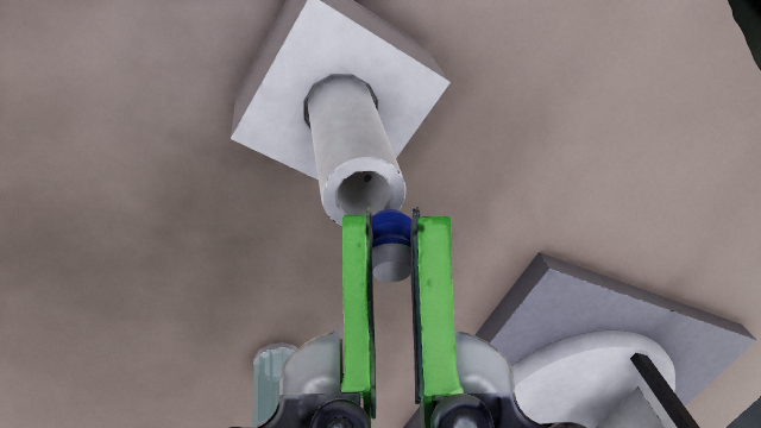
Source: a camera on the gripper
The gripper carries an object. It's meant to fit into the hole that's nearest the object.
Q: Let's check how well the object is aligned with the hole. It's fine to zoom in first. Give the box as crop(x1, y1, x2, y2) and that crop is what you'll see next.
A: crop(320, 140, 480, 300)
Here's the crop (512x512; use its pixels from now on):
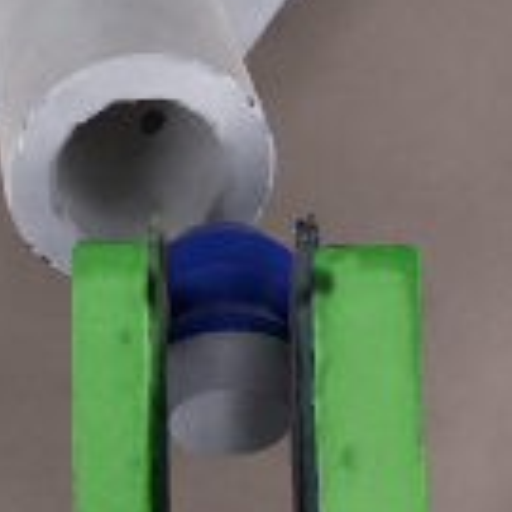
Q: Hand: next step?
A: Tilt the object's back end 11° right and 15° towards the camera, pivoting on its leading end. Move the object 4.5 mm left and 8.1 mm towards the camera. Then slide it straight in.
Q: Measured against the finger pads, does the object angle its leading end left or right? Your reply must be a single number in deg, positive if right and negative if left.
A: 0
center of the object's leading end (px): (221,257)
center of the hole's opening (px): (141,178)
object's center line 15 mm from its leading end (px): (229,412)
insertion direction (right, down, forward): [-0.16, -0.55, 0.82]
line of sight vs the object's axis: 52°
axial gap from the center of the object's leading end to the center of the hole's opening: 2.2 mm
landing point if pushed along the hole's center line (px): (217,242)
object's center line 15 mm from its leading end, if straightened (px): (257,370)
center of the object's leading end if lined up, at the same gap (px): (145,193)
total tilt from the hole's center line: 19°
